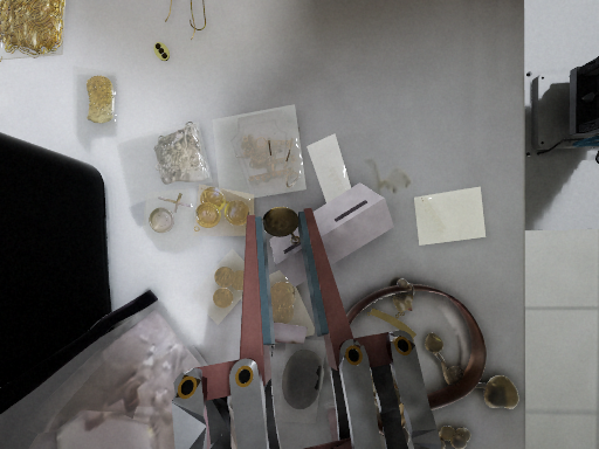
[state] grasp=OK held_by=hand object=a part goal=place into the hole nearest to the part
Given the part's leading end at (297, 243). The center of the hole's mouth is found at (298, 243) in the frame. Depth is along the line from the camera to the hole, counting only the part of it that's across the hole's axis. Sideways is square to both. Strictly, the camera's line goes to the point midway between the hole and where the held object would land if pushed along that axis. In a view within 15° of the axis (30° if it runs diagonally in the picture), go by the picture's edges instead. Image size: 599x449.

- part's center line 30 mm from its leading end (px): (272, 211)
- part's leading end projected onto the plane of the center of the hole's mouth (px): (298, 243)
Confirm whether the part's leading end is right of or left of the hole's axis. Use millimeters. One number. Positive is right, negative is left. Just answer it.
-0.8
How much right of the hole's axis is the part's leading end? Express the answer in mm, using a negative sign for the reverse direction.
-0.8
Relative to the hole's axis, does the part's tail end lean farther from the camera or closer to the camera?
closer
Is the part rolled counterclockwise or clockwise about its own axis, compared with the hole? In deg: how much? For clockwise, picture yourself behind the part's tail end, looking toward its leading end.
clockwise, 9°
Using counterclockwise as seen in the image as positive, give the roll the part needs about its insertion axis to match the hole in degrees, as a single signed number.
9
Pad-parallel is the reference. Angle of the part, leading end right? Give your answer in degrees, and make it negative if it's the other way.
+26
